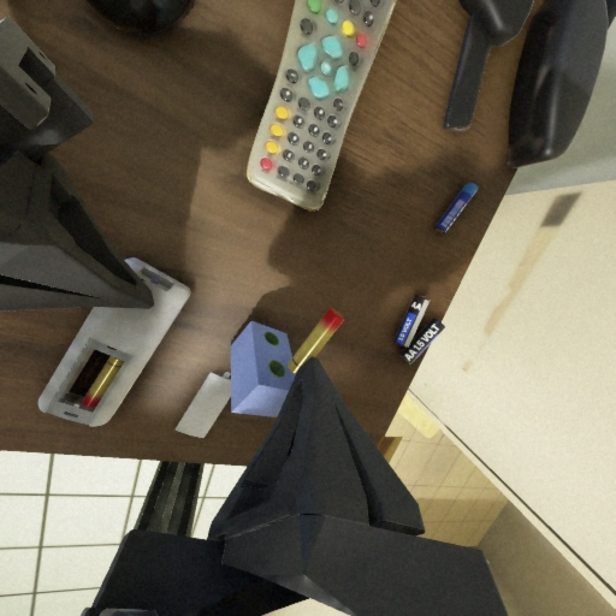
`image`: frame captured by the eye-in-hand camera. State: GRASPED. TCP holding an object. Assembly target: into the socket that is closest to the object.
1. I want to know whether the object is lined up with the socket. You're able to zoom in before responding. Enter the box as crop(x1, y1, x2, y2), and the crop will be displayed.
crop(220, 300, 350, 430)
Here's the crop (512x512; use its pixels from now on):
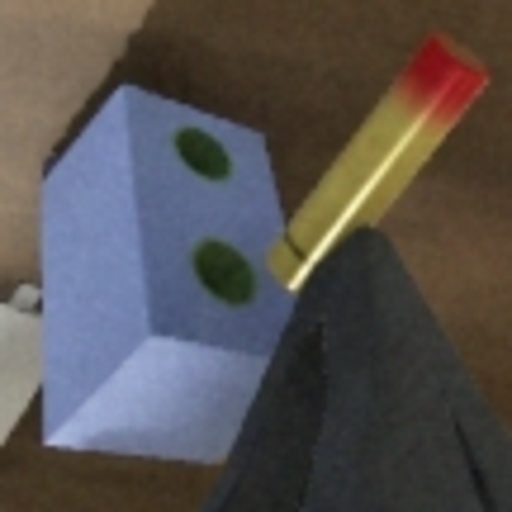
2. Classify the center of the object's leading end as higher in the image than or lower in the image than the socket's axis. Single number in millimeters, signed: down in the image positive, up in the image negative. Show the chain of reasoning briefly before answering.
Leading end at [290, 277], socket at [225, 271]
Gap along the axis ≈ 11.2 mm
Pushed straight in, it lands at [247, 318]
Its miss has a component of 49.4 px down in the image
Scale that way ≈ 6.28 px/mm
Offset = 49.4 / 6.28 = 7.9 mm
Answer: +7.9
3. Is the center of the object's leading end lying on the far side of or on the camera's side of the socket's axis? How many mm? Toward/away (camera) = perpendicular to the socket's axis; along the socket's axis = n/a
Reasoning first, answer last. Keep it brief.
Leading end at [290, 277], socket at [225, 271]
Gap along the axis ≈ 11.2 mm
Pushed straight in, it lands at [247, 318]
Its miss has a component of 15.2 px towards the camera
Scale that way ≈ 4.06 px/mm
Offset = 15.2 / 4.06 = 3.7 mm
Answer: Camera's side, 3.7 mm
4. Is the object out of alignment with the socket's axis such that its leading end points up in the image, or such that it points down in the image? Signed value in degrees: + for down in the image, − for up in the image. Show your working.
Leading end at [290, 277]
30 mm back along its center line: [403, 130]
If it were straight, that would be at [417, 155]
The difference has a component of 27.0 px up in the image
At about 7.07 px/mm, that's 27.0 / 7.07 = 3.8 mm
Its rear end leans asin(3.8 / 30) = 7° that way, so its leading end points down in the image
Answer: +7
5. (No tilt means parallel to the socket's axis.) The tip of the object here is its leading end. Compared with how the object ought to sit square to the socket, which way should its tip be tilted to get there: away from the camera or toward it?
Away from the camera
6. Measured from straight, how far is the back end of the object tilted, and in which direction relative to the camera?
6°, away from the camera
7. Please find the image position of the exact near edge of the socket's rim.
[207, 287]
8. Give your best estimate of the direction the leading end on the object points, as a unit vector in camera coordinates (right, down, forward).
[-0.56, 0.78, 0.27]
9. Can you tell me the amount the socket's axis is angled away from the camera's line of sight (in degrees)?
52 degrees
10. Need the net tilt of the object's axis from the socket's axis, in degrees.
10 degrees
